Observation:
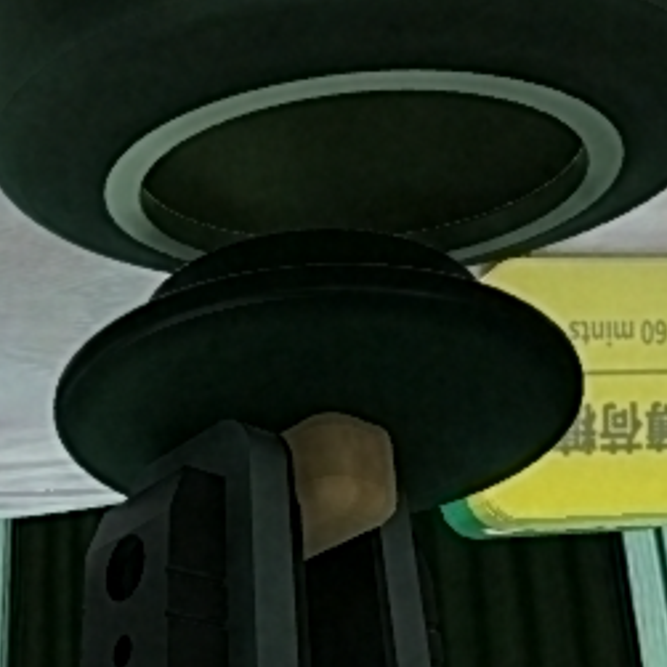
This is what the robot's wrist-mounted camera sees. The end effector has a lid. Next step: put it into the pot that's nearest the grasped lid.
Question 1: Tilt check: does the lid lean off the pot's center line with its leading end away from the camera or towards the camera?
away

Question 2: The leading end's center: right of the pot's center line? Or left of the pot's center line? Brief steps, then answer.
Leading end at [315, 327], pot at [364, 194]
Gap along the axis ≈ 11.0 mm
Pushed straight in, it lands at [309, 241]
Its miss has a component of 58.6 px left
Scale that way ≈ 8.38 px/mm
Offset = 58.6 / 8.38 = 7.0 mm
Answer: left

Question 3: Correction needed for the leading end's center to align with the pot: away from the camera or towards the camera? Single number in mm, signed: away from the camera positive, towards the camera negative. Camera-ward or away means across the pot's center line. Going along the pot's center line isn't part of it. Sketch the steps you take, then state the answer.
Leading end at [315, 327], pot at [364, 194]
Gap along the axis ≈ 11.0 mm
Pushed straight in, it lands at [309, 241]
Its miss has a component of 42.6 px away from the camera
Scale that way ≈ 3.02 px/mm
Offset = 42.6 / 3.02 = 14.1 mm
Answer: -14.1

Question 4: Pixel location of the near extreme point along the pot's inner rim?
[362, 91]

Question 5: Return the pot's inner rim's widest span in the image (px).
450 px

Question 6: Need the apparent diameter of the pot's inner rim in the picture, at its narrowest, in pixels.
174 px

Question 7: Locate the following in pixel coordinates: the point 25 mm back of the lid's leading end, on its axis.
[327, 526]

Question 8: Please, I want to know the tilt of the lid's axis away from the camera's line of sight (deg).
60°

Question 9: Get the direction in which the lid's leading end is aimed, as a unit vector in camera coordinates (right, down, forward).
[-0.06, -0.79, 0.61]
